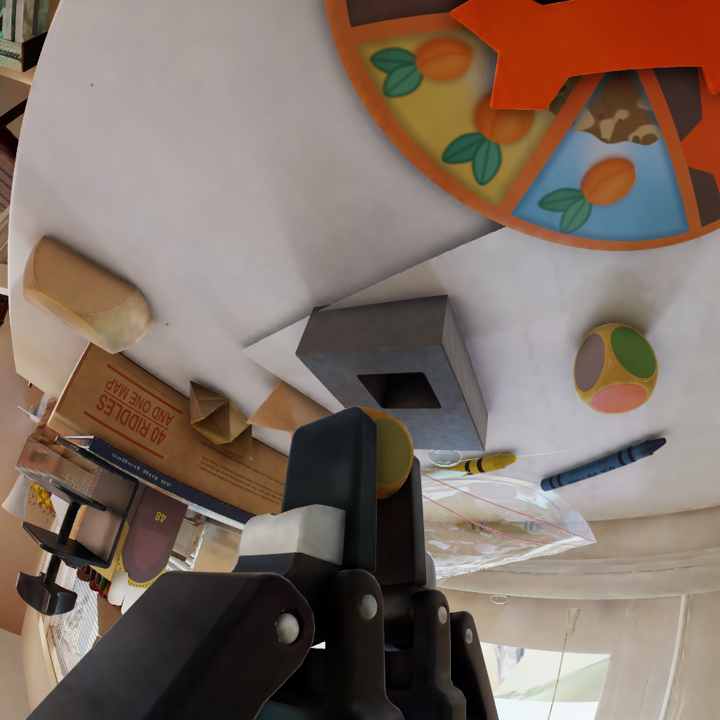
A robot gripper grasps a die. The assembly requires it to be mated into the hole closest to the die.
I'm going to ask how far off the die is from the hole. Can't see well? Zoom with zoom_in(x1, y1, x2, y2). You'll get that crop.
zoom_in(260, 270, 480, 490)
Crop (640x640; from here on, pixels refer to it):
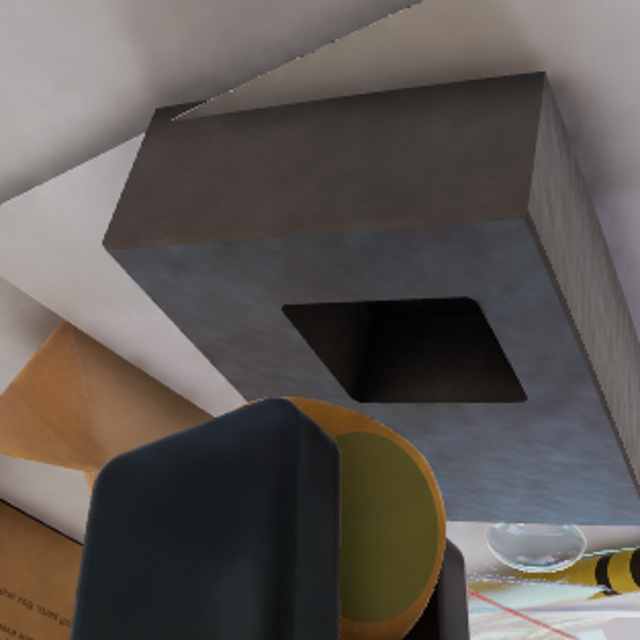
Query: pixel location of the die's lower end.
[330, 443]
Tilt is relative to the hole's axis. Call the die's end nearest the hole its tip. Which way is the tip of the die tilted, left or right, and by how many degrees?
Right, 4 degrees
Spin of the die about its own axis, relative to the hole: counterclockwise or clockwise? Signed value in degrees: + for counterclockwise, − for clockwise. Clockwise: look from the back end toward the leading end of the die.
+26
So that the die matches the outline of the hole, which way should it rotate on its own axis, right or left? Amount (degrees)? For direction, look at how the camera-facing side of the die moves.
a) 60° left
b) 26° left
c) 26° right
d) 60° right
c
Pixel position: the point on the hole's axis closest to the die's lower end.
[383, 474]
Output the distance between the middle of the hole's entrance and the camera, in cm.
11.4 cm
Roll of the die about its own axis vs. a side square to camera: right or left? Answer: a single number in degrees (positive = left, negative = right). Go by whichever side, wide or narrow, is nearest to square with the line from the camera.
-33
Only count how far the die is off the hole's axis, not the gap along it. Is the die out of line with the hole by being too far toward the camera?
Yes
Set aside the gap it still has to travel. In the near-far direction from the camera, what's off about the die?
It's too near the camera.
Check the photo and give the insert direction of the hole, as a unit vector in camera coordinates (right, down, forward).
[0.23, -0.82, 0.52]
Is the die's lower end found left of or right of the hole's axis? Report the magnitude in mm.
5.7 mm left
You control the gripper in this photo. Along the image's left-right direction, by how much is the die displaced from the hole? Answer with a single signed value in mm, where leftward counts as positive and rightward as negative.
+5.7 mm
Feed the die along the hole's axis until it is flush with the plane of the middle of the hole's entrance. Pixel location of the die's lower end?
[359, 321]
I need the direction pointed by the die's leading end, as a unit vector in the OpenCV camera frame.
[0.29, -0.81, 0.52]
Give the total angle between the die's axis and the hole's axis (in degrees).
4
